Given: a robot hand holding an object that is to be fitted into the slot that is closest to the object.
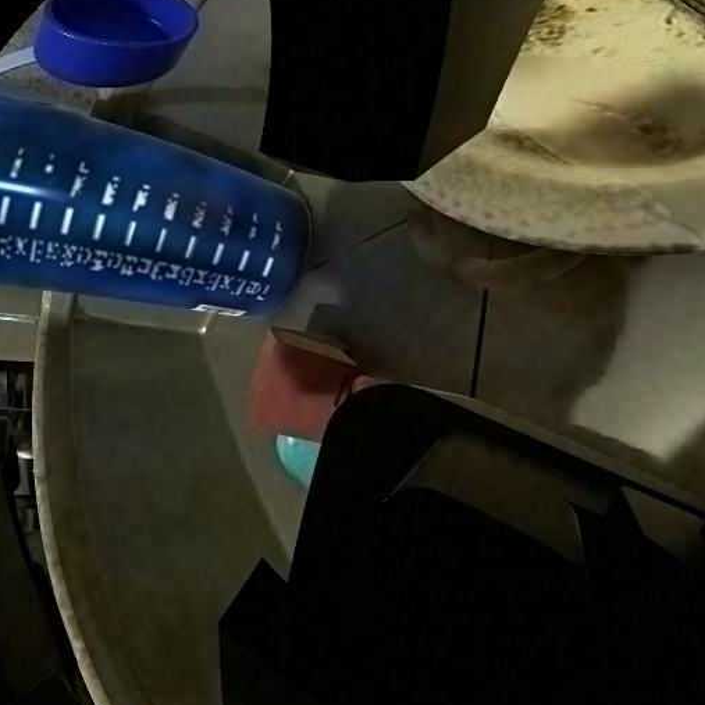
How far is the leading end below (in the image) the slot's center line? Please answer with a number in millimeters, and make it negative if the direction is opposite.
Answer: -6.0
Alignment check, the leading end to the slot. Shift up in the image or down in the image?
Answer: Down
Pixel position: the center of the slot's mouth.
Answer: x=340, y=391
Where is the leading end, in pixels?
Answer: x=354, y=383
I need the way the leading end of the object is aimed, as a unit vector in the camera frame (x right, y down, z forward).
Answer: [-0.60, -0.42, 0.68]
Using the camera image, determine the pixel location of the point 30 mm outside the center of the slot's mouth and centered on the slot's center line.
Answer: x=361, y=417
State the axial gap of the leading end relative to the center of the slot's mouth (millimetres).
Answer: 8.1
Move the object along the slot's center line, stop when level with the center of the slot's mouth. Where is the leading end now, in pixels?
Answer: x=349, y=377
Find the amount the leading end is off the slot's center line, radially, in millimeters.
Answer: 7.5
